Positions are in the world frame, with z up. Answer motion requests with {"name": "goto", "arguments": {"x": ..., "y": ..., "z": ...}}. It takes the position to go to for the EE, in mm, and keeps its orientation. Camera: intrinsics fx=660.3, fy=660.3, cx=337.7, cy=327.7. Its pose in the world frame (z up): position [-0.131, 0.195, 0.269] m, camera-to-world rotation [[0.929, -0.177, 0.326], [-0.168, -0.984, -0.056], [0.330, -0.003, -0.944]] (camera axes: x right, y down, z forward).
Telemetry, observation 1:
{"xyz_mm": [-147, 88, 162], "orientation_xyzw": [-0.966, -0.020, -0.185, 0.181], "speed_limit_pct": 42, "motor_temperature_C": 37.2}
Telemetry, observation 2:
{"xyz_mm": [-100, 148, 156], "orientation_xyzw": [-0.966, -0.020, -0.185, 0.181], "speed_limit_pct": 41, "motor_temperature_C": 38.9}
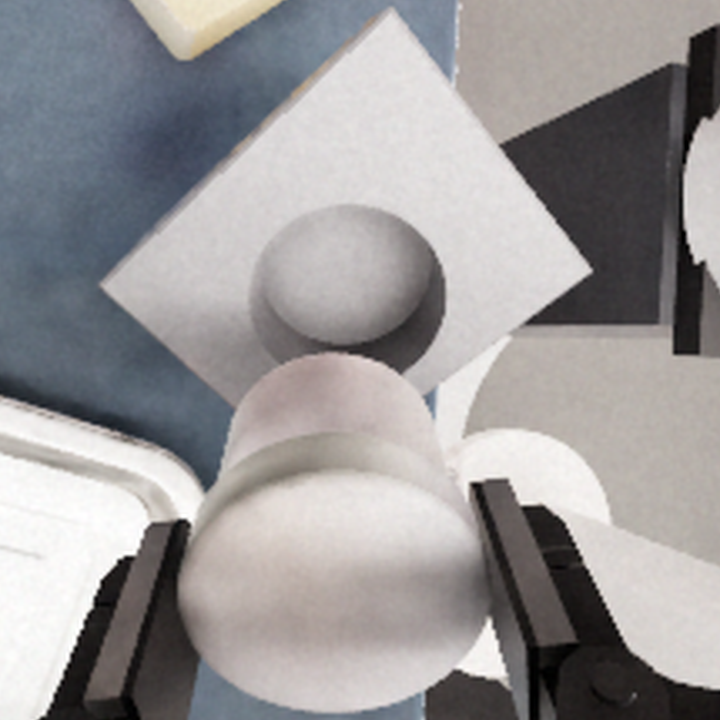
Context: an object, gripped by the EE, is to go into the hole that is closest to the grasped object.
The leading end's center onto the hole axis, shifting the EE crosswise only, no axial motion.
{"name": "goto", "arguments": {"x": -95, "y": 167, "z": 166}}
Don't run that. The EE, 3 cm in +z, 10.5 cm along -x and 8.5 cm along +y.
{"name": "goto", "arguments": {"x": -205, "y": 233, "z": 186}}
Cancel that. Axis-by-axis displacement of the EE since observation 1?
[47, 60, -6]
